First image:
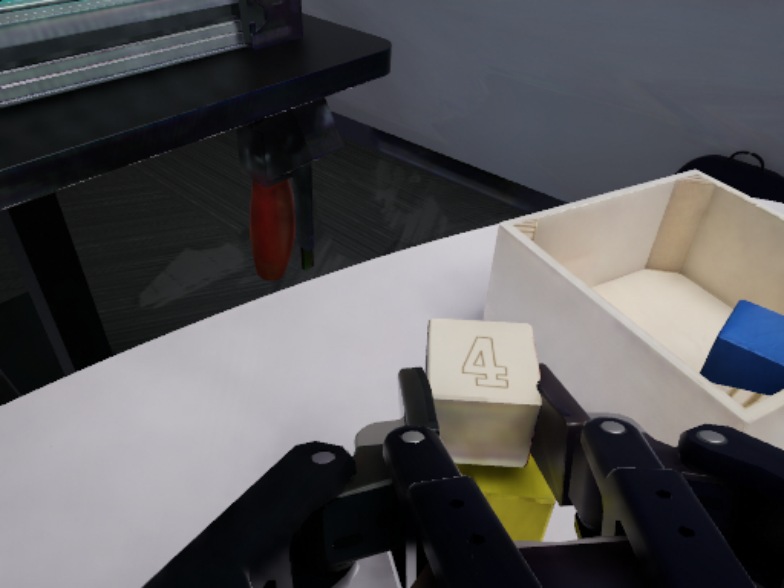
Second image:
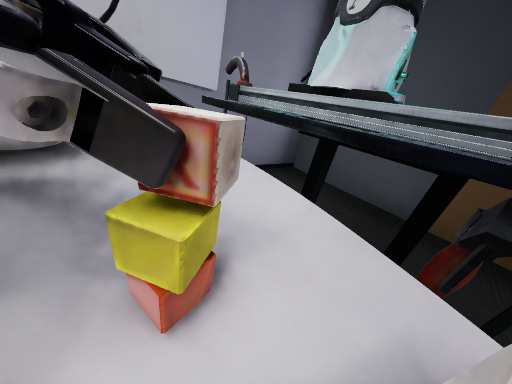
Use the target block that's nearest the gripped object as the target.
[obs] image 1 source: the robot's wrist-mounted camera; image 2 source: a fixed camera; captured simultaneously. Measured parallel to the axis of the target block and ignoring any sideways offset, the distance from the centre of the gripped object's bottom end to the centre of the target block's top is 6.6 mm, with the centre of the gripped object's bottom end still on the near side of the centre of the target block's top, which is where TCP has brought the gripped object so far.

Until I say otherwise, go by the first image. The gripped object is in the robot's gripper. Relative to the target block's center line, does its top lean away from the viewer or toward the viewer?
toward

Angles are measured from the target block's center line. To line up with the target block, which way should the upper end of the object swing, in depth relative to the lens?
Away from the lens

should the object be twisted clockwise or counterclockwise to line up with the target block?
clockwise

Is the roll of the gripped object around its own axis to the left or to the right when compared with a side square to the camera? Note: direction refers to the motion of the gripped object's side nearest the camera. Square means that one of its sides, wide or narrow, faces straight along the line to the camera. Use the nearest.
right

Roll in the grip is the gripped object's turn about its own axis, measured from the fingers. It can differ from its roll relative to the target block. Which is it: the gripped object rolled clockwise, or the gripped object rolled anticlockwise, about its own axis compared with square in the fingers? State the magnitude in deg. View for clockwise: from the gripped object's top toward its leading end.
clockwise, 7.0 degrees

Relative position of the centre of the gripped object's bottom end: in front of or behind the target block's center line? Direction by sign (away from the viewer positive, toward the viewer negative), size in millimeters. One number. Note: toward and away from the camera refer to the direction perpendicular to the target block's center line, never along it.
3

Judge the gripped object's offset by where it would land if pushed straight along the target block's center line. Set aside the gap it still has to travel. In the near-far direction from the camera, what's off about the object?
It's too far from the camera.
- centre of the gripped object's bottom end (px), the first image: (472, 423)
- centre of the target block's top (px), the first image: (501, 452)
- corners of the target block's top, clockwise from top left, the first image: (453, 407), (549, 419), (557, 504), (447, 489)
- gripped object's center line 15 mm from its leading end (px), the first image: (477, 390)
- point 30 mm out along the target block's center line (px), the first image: (517, 382)
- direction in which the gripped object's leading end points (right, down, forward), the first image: [-0.01, 0.76, 0.65]
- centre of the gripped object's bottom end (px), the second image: (195, 184)
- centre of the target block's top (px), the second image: (171, 204)
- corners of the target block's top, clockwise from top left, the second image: (100, 211), (165, 181), (223, 199), (182, 241)
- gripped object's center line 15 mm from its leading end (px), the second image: (196, 148)
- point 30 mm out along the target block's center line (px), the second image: (170, 125)
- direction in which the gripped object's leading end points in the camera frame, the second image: [-0.15, 0.89, 0.42]
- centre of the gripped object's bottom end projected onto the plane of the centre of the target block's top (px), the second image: (194, 197)
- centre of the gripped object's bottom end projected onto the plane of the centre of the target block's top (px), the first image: (469, 437)

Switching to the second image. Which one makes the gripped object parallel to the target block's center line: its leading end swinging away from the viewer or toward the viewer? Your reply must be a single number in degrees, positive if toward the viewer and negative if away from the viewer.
-2.1

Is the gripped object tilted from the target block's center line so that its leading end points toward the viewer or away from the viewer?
toward
